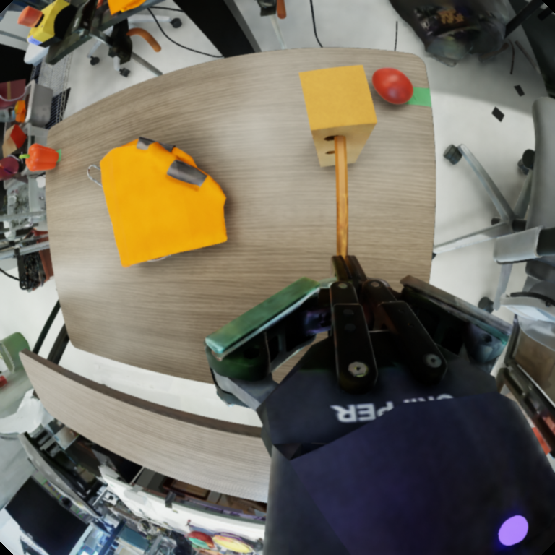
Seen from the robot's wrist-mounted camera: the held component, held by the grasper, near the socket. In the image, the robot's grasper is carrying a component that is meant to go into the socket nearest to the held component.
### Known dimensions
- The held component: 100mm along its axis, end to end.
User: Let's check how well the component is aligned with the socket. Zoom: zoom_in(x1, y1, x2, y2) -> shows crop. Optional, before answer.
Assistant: zoom_in(290, 110, 390, 210)
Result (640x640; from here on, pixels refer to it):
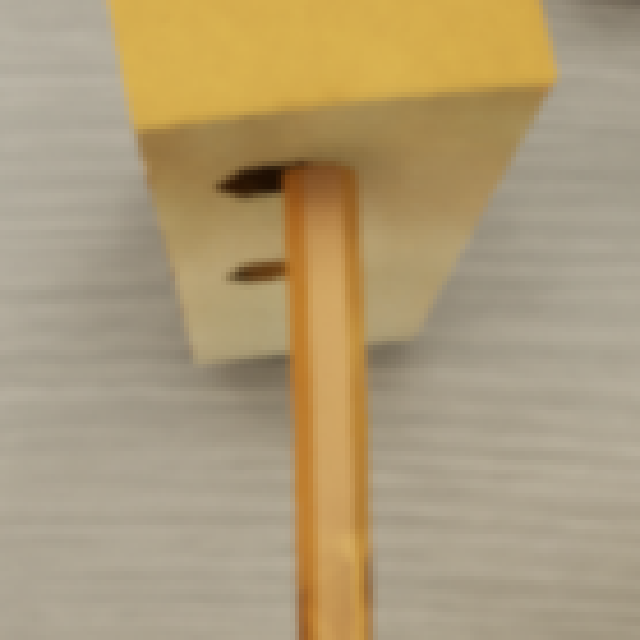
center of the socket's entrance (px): (273, 179)
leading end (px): (319, 167)
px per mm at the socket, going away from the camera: 2.5
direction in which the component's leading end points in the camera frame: [-0.04, -0.96, -0.28]
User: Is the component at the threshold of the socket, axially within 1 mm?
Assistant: yes
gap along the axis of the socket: 0 mm
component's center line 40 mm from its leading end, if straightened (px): (385, 559)
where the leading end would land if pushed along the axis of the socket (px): (318, 163)
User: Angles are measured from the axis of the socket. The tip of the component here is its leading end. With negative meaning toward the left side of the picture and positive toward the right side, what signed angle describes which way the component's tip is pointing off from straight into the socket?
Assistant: +7°
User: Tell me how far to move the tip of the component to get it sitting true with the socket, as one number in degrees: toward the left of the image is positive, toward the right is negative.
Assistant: 7°
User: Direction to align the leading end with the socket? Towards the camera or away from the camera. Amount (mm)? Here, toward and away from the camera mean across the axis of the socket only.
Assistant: away, 4 mm
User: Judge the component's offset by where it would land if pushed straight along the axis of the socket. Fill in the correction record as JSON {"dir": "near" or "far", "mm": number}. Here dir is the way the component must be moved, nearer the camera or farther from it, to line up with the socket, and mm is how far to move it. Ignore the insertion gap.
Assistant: {"dir": "far", "mm": 4}
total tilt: 7°
